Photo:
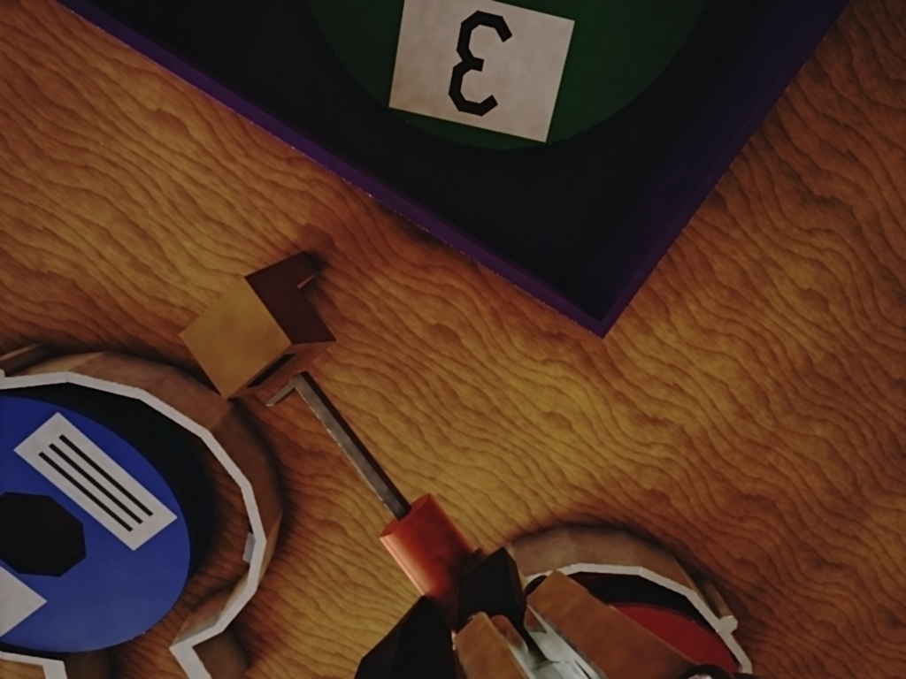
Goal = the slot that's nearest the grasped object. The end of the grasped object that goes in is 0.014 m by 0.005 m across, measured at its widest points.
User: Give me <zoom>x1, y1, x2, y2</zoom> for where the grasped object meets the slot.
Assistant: <zoom>180, 300, 460, 580</zoom>
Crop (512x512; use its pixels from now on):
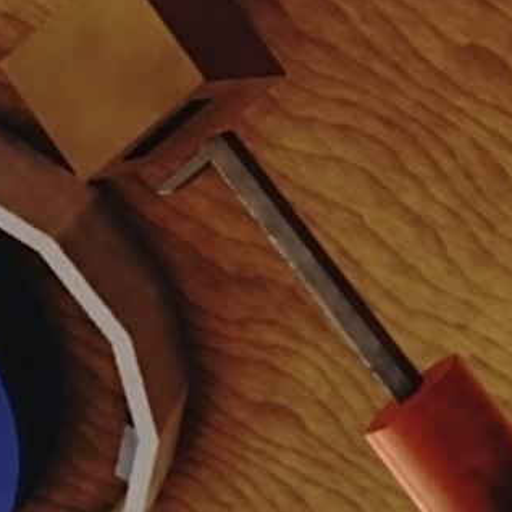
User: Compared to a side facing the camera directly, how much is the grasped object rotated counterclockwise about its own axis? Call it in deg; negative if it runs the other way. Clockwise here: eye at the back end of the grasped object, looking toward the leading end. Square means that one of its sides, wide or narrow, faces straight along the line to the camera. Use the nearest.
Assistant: 24
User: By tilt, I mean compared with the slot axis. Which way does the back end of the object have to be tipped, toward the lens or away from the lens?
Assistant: Toward the lens
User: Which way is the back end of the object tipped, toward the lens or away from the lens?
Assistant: Away from the lens
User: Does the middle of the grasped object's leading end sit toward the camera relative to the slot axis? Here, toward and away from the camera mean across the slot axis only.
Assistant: no
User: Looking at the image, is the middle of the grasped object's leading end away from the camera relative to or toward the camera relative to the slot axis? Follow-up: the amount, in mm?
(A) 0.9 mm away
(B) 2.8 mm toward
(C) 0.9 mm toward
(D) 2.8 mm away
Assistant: D
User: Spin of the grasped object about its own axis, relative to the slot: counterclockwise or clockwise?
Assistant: clockwise
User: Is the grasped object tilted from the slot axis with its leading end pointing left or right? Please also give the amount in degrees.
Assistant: left, 2°
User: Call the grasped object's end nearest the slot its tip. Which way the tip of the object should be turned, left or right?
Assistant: It should be turned to the right.
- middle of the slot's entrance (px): (167, 129)
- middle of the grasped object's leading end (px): (193, 157)
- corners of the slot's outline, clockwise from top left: (119, 161), (192, 100), (213, 98), (143, 156)
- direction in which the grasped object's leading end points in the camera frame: [-0.62, -0.78, 0.05]
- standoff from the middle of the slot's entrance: 5.4 mm
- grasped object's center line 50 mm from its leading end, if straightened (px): (380, 418)
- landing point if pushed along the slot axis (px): (173, 130)
